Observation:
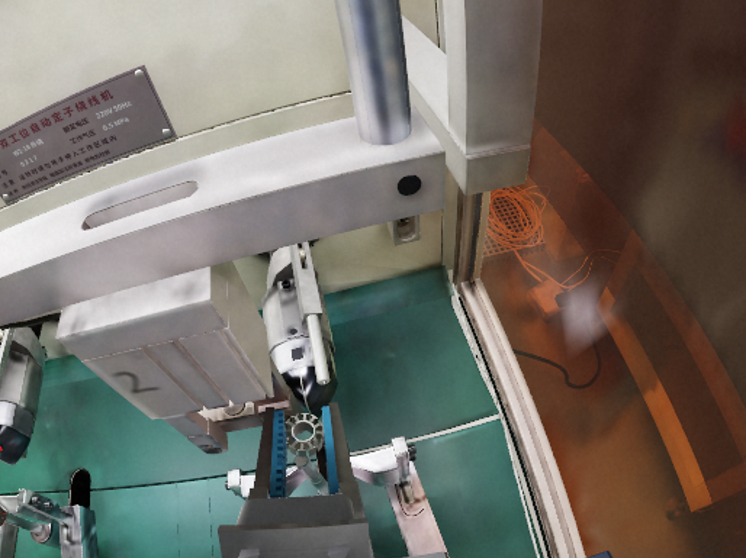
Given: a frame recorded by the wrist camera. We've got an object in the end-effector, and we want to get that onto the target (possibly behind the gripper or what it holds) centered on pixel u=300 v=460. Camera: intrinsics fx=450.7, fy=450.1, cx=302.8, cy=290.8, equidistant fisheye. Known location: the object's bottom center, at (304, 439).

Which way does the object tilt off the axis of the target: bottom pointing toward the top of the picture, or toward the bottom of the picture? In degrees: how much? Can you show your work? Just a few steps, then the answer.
Bottom at (304, 439)
10 mm back along its center line: (303, 432)
If it were straight, that would be at (299, 432)
The difference has a component of 0.1 px toward the top of the picture
At about 2.18 px/mm, that's 0.1 / 2.18 = 0.0 mm
Its upper end leans asin(0.0 / 10) = 0° that way
Final answer: 0°
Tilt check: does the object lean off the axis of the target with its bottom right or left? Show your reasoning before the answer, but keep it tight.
Bottom at (304, 439)
10 mm back along its center line: (303, 432)
If it were straight, that would be at (299, 432)
The difference has a component of 3.9 px right
At about 2.3 px/mm, that's 3.9 / 2.3 = 1.7 mm
Its upper end leans asin(1.7 / 10) = 10° that way, so its bottom points left
Final answer: left
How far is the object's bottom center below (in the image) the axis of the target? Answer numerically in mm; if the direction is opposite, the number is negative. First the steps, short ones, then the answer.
Bottom at (304, 439), target at (300, 460)
Gap along the axis ≈ 15.8 mm
Pushed straight on, it lands at (311, 449)
Its miss has a component of 10.2 px toward the top of the picture
Scale that way ≈ 1.97 px/mm
Offset = 10.2 / 1.97 = 5.2 mm
Final answer: -5.2
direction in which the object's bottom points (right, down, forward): [0.04, 0.61, 0.79]
